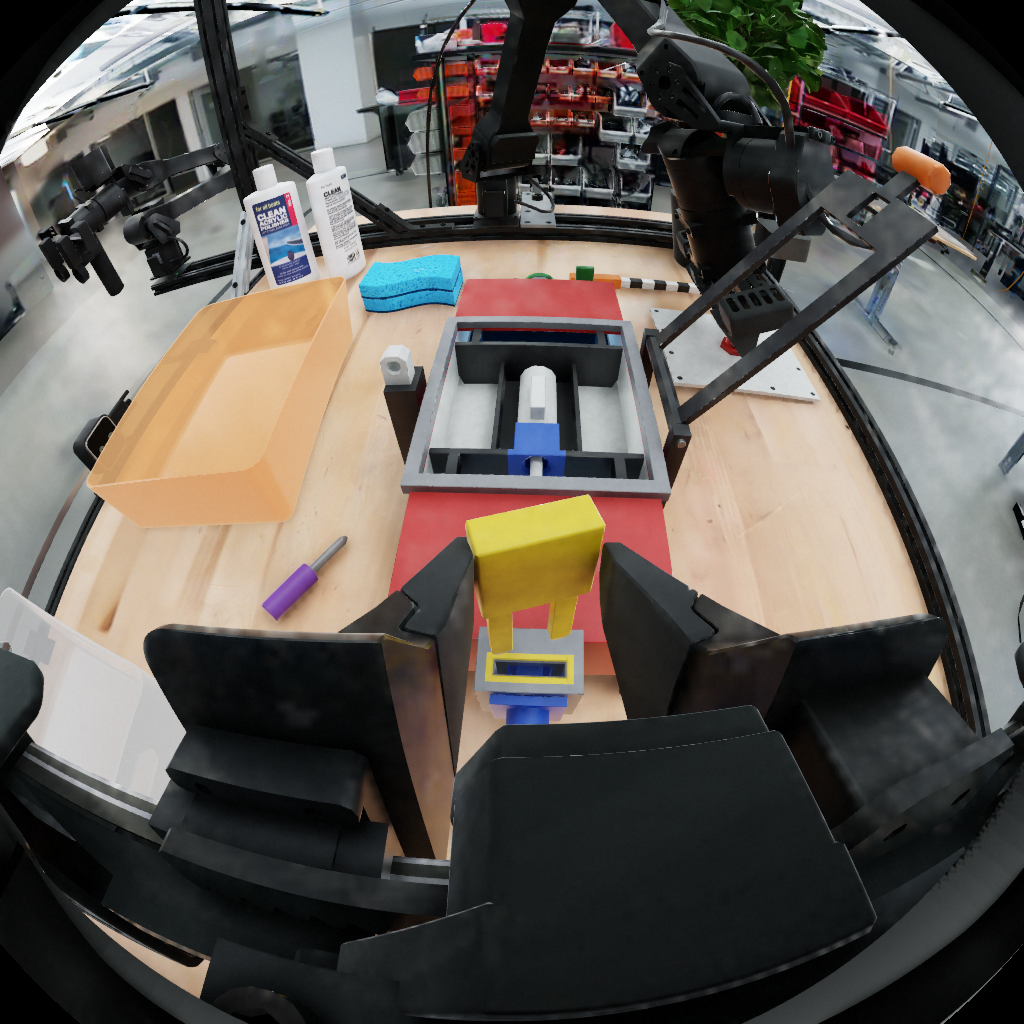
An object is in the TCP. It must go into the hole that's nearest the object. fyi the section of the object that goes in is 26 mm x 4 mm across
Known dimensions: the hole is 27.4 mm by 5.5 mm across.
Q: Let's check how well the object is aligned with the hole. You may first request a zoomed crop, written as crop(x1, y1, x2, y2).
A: crop(420, 460, 670, 710)
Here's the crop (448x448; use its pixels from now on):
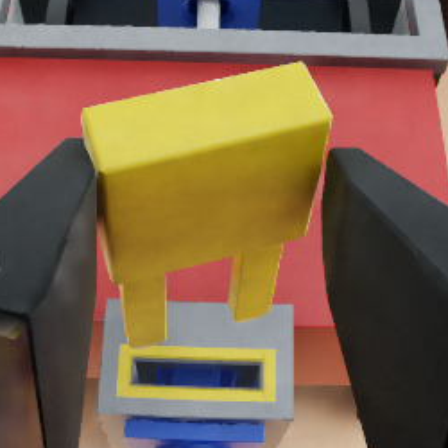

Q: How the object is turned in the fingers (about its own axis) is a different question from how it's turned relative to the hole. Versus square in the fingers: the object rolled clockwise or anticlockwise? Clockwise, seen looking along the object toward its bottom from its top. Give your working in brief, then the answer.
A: Across its bottom, its midline runs from (132,347) to (260,313)
Square in the fingers, that would run from (129,331) to (264,328)
So it's rolled about 15° anticlockwise
Answer: anticlockwise

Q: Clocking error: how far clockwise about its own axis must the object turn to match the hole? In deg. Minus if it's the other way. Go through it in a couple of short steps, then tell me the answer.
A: Across its bottom, its midline runs from (132,347) to (260,313)
Matched to the hole, that would run from (130,327) to (264,332)
So it's rolled about 19° anticlockwise
Answer: 19

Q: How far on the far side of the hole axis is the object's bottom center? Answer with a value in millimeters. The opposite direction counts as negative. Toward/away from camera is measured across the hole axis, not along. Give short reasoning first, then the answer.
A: Bottom at (197,330), hole at (196,373)
Gap along the axis ≈ 30.0 mm
Pushed straight in, it lands at (195,374)
Its miss has a component of 1.1 px nearer to the camera
Scale that way ≈ 4.4 px/mm
Offset = 1.1 / 4.4 = 0.2 mm
Answer: -0.2

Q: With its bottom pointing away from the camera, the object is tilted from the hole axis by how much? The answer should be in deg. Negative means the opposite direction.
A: -7

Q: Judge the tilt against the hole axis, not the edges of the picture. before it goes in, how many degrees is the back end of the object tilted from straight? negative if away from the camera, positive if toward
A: -7°
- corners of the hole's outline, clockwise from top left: (132,356), (263,360), (263,389), (130,385)
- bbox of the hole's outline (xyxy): [130, 356, 263, 389]
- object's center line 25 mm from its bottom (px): (200,261)
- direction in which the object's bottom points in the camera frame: [0.01, 0.67, 0.74]
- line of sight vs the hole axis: 16°
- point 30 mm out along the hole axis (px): (198,329)
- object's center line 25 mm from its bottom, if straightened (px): (199,279)
